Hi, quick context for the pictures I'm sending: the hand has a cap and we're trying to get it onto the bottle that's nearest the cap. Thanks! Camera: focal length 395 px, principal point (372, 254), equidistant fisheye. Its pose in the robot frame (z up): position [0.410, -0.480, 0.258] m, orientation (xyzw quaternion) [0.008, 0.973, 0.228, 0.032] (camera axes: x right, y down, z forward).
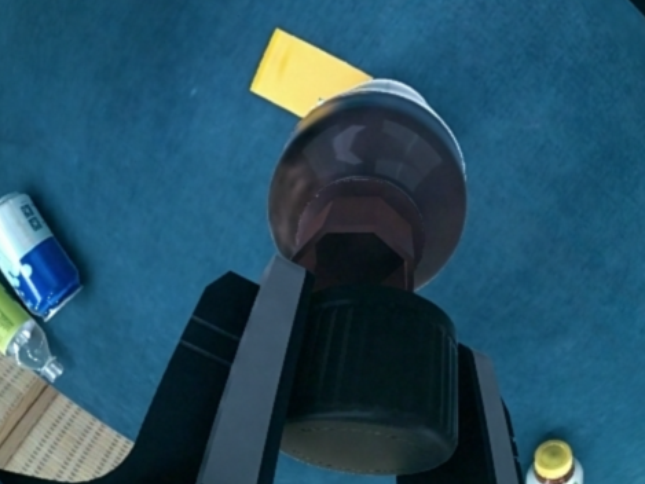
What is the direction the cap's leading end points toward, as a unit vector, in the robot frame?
[-0.05, -0.31, -0.95]
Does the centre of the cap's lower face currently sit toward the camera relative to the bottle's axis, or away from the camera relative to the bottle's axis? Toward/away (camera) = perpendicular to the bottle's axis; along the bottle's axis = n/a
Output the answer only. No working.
Away
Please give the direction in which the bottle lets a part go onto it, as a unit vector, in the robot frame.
[0.00, 0.00, -1.00]
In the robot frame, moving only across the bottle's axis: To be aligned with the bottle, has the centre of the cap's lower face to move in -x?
No
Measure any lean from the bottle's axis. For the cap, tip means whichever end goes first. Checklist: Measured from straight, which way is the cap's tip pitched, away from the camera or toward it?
The tip is pitched 18° toward the camera.
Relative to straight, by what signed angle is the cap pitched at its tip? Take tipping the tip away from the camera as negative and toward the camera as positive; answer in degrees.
+18°
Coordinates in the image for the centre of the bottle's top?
(352, 282)
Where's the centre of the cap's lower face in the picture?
(370, 342)
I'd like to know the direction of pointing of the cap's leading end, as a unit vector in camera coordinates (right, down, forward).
[0.10, -0.70, 0.71]
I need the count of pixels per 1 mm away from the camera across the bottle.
4.4
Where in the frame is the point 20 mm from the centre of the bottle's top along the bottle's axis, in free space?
(339, 349)
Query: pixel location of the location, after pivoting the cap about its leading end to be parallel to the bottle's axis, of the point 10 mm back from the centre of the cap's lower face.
(365, 383)
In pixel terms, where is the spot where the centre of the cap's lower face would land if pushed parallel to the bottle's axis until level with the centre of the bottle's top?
(374, 302)
